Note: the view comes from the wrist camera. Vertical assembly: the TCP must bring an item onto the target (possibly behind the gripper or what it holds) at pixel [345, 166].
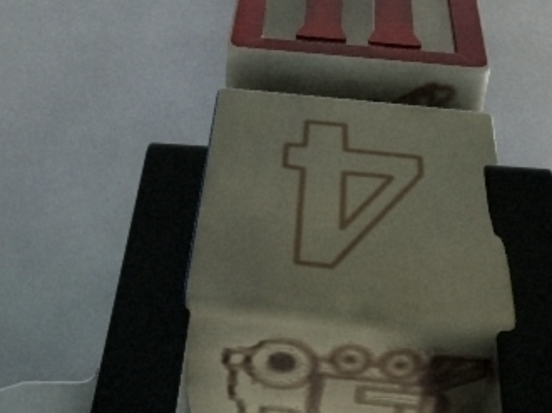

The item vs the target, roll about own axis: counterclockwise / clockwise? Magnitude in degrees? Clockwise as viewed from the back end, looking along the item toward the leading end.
Clockwise, 1°

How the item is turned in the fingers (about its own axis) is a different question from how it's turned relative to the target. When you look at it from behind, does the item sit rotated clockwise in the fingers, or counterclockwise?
clockwise

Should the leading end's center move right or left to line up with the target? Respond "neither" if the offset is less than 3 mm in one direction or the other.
neither

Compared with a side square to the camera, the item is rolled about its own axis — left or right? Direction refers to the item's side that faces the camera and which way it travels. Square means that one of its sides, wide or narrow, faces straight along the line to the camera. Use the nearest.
Right

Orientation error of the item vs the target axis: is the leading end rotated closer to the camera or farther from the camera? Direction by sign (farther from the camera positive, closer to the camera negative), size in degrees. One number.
-9

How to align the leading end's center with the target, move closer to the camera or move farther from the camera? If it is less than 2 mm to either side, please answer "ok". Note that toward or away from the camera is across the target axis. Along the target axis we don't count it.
ok
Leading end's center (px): [342, 180]
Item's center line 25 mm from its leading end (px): [335, 367]
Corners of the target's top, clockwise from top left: [225, 46], [492, 69], [454, 274], [216, 251]
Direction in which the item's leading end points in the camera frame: [0.09, -0.63, 0.77]
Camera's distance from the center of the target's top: 13.4 cm
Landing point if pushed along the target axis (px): [342, 165]
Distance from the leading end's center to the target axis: 0 mm
